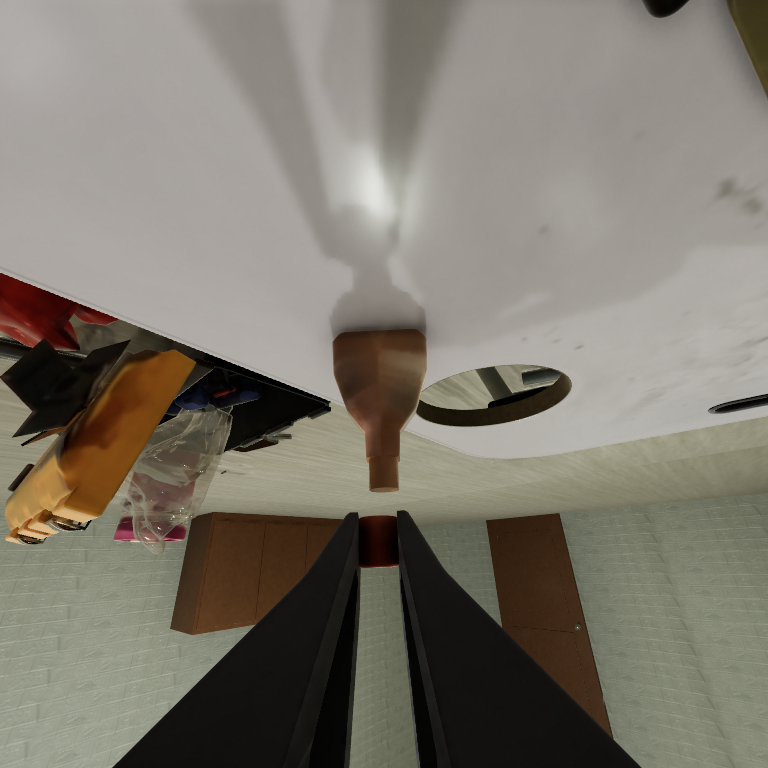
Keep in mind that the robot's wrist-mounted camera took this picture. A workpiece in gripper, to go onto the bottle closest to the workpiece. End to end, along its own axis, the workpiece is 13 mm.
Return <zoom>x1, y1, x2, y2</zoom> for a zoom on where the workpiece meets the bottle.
<zoom>320, 470, 440, 590</zoom>
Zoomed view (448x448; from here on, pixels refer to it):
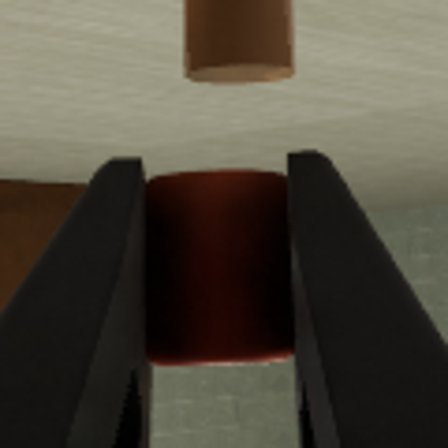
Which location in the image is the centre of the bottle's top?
(240, 75)
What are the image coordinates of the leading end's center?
(216, 176)
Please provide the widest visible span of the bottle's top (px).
112
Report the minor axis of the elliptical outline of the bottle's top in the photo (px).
19
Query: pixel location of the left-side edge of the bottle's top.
(183, 76)
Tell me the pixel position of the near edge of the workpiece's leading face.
(215, 167)
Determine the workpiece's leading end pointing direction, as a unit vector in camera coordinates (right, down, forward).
[-0.04, -0.89, 0.45]
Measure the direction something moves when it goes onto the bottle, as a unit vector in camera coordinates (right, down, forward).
[-0.03, -0.90, 0.44]
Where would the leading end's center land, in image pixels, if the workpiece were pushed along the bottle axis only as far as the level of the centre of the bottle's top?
(213, 79)
